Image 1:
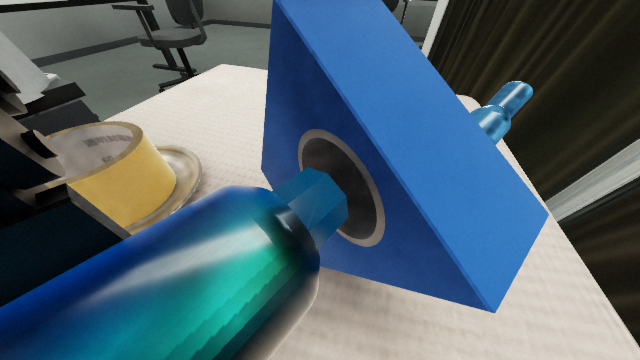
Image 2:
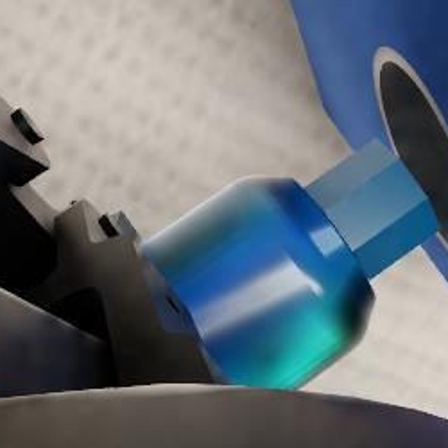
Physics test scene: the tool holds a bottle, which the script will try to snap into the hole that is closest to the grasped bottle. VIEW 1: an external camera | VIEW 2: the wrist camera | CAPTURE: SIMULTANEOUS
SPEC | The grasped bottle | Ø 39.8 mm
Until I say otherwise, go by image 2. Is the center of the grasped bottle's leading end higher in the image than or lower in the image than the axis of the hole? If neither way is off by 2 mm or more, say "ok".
Lower
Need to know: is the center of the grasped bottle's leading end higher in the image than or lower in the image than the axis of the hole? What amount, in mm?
3 mm lower
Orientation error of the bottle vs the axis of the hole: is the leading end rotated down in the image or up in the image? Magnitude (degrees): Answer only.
11° up
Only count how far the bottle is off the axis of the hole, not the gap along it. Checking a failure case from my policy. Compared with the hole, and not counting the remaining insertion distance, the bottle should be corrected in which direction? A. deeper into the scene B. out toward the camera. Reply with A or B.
A
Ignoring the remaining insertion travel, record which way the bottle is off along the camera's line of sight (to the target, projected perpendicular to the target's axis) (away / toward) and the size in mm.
Toward, 4 mm
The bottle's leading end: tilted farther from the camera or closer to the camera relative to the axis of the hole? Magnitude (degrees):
1° farther
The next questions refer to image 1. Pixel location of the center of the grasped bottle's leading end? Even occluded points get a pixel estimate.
(322, 195)
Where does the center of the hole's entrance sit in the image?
(332, 190)
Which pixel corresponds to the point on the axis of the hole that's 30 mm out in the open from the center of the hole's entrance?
(262, 232)
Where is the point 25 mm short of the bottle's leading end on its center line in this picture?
(265, 244)
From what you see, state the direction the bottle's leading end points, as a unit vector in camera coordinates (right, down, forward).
[0.66, -0.50, 0.56]
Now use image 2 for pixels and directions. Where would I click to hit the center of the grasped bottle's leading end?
(405, 186)
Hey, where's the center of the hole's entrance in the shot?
(425, 161)
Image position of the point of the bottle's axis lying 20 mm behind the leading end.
(323, 244)
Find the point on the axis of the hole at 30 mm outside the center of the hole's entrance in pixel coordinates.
(291, 220)
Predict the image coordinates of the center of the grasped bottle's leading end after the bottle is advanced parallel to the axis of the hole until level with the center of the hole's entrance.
(435, 173)
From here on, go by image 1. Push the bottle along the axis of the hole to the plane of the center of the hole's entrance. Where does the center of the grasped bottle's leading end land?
(337, 187)
